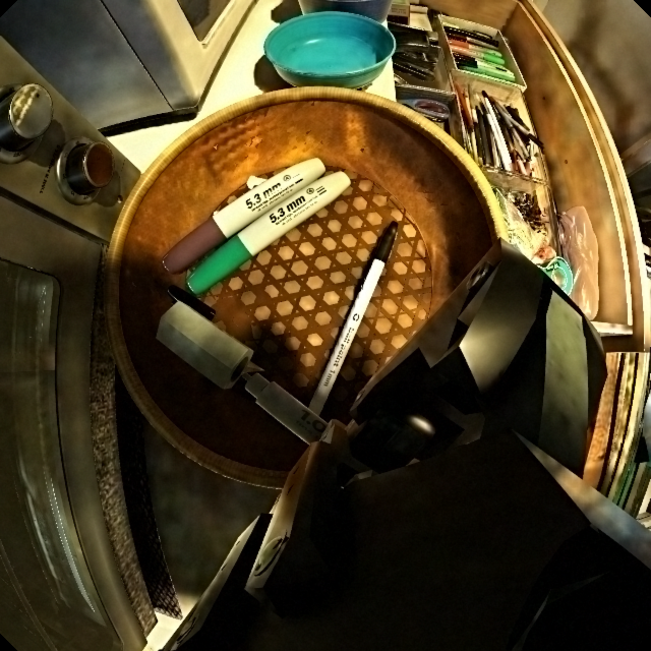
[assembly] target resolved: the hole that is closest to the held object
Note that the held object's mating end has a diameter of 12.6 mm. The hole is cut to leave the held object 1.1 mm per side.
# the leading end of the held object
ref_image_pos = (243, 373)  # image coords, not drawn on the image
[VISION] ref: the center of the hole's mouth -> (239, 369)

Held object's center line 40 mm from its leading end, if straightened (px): (318, 422)
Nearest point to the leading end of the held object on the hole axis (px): (244, 373)

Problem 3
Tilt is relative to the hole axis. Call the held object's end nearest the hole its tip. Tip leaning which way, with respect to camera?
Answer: Away from the camera.

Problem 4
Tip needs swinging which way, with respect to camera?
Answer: Toward the camera.

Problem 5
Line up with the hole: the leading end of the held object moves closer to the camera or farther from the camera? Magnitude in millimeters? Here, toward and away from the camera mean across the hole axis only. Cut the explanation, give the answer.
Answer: Farther, 2.4 mm
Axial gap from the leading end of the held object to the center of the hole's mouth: 3.0 mm
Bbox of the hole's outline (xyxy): [229, 356, 248, 383]
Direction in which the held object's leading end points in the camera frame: [-0.79, -0.58, 0.22]
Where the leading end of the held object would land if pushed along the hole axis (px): (237, 369)
